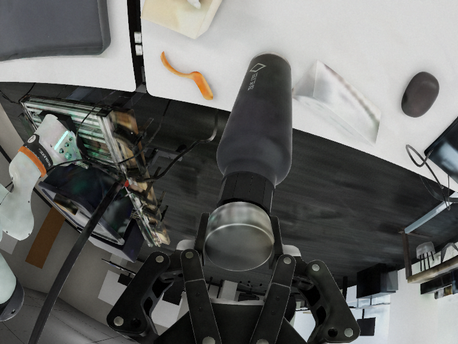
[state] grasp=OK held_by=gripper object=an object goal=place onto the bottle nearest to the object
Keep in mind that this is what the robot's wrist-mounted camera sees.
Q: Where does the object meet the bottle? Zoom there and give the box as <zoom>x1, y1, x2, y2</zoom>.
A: <zoom>200, 170, 310, 280</zoom>
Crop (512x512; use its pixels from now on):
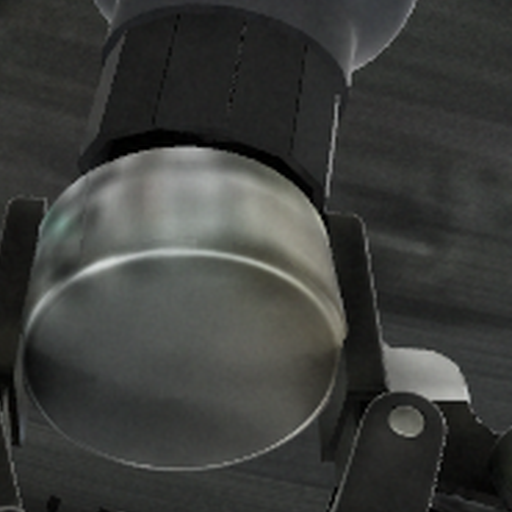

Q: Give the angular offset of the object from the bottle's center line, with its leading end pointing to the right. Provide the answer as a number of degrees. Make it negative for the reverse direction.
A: -9

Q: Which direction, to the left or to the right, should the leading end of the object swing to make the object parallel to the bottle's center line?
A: Right

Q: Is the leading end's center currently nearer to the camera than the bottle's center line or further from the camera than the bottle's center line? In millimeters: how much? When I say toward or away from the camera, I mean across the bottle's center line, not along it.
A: 2.2 mm further

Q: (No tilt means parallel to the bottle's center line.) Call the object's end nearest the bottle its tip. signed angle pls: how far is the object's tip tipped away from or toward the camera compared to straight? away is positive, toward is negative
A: +28°

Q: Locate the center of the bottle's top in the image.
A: (200, 193)

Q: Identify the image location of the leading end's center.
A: (181, 271)

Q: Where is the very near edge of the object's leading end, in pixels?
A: (194, 145)

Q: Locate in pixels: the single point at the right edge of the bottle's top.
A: (325, 219)

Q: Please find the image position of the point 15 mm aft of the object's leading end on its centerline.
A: (183, 332)

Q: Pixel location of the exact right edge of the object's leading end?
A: (325, 286)

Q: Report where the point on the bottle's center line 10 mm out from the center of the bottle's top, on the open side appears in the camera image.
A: (189, 245)

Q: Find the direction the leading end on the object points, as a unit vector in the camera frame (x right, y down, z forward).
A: [0.02, -0.41, 0.91]

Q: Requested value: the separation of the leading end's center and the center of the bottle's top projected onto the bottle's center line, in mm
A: 14.0

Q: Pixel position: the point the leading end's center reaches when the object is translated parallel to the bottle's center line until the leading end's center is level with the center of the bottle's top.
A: (197, 199)

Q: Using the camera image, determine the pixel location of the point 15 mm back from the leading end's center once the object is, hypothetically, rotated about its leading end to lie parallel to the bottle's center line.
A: (162, 354)
